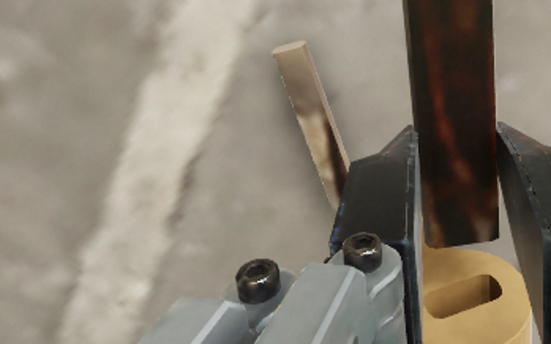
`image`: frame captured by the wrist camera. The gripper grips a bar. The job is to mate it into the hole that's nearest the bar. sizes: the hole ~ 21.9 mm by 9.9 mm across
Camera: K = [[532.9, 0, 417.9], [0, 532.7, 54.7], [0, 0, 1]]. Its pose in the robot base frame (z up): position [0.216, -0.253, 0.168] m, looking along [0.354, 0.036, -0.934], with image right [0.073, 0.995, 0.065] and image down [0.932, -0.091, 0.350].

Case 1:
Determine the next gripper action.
Turn the bar 13° counterclockwise, as seen from its tail end. Then push it straight in.
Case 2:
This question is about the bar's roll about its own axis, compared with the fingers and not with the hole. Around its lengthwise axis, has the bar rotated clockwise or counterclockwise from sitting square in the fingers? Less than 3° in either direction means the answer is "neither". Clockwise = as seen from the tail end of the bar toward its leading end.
counterclockwise
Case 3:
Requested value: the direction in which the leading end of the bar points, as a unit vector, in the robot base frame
[1.00, 0.00, 0.00]
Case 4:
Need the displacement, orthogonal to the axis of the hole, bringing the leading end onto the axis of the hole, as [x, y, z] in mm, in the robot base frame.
[0.0, -0.6, -0.3]
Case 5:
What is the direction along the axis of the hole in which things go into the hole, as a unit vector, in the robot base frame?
[1.00, 0.00, 0.00]
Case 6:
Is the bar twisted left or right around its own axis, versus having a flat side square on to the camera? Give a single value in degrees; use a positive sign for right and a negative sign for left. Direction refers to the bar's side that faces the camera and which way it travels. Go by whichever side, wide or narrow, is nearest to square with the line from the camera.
+9
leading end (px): (462, 234)
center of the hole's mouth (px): (463, 295)
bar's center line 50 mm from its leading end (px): (451, 55)
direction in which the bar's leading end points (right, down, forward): [0.08, 0.93, 0.35]
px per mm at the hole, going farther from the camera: 2.8
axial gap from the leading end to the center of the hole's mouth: 21 mm
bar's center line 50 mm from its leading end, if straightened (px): (452, 55)
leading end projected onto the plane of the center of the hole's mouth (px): (465, 296)
